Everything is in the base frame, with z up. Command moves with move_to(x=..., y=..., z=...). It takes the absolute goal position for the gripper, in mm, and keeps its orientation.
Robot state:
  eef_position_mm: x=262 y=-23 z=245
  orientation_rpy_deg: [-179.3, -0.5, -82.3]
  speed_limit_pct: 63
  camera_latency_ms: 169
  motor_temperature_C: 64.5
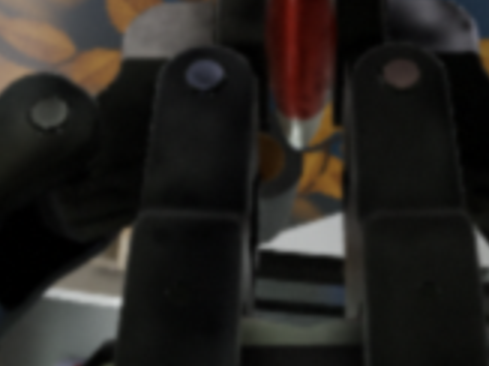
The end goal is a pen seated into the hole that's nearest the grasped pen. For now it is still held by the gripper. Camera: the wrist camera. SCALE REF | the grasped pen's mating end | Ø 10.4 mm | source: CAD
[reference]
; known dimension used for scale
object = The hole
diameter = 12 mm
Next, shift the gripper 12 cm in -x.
move_to(x=142, y=-23, z=245)
